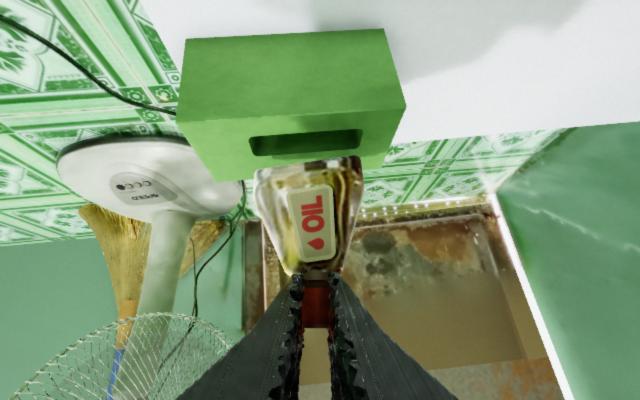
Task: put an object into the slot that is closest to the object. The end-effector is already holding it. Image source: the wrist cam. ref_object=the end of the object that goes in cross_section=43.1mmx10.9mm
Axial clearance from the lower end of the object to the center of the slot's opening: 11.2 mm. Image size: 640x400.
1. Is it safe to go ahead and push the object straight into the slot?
No. Twist the object 8.8 degrees clockwise, as seen from its tail end. Then push it straight in.
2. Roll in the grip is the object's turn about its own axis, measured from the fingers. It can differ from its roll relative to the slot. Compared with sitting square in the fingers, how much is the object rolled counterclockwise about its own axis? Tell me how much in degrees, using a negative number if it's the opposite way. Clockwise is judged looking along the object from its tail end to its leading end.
9.0
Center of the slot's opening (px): (306, 143)
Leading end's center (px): (307, 166)
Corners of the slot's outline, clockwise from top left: (246, 136), (364, 128), (358, 148), (253, 156)
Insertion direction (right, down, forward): [-0.11, -0.91, 0.40]
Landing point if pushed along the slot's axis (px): (305, 143)
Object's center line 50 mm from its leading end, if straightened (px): (320, 295)
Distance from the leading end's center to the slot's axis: 0.8 mm
